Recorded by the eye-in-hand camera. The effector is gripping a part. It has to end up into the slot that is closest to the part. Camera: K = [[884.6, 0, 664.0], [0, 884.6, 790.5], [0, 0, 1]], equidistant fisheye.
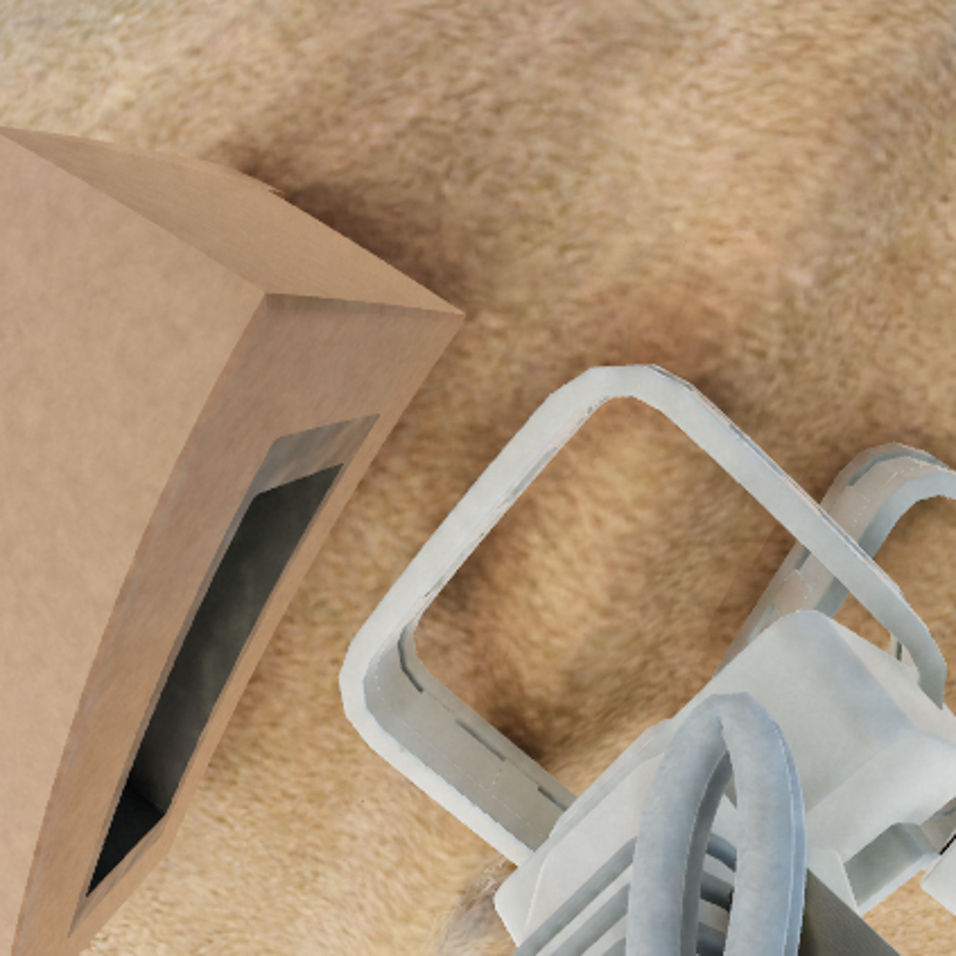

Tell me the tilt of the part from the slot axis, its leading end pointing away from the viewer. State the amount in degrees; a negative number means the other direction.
-1
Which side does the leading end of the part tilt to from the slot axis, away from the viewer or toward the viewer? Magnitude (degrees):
1° toward
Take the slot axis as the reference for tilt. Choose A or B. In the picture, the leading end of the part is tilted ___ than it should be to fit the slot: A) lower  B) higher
B
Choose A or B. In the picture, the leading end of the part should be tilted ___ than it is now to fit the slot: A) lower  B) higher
A
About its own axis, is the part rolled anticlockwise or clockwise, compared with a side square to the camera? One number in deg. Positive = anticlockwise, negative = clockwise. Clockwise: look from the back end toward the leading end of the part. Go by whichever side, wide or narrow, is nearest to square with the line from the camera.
18
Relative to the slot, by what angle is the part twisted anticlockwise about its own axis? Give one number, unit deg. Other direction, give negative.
1
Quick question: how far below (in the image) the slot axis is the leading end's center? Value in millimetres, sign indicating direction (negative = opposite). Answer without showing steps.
-48
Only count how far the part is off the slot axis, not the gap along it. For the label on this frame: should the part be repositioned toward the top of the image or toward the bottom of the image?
Bottom
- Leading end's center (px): [465, 508]
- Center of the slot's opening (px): [195, 690]
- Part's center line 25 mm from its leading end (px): [581, 608]
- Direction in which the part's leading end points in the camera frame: [-0.73, -0.62, -0.27]
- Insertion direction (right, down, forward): [-0.79, -0.56, -0.25]
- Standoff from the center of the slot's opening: 18 mm
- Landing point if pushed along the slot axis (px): [375, 445]
